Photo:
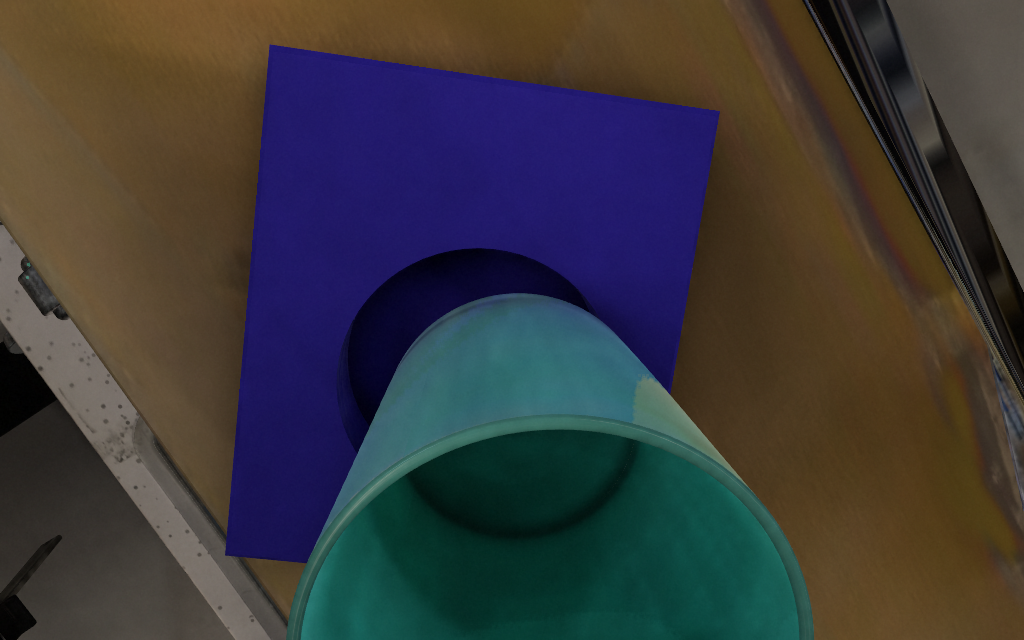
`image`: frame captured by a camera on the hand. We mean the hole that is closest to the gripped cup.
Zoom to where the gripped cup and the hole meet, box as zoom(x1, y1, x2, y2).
zoom(170, 20, 790, 640)
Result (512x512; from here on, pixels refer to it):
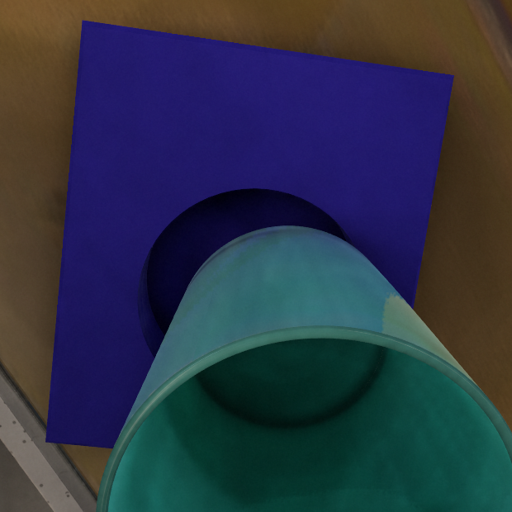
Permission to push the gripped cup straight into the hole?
Not yet. Move the gripped cup 5 mm to the left and 4 mm nearer to the camera. Then push it straight in.
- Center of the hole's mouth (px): (253,302)
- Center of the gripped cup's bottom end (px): (286,329)
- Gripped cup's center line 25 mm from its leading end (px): (294,379)
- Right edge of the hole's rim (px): (366,280)
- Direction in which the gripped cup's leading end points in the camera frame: [-0.04, -0.22, 0.97]
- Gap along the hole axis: 8 mm
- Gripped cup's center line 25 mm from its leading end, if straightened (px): (298,374)
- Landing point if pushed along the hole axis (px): (283,317)
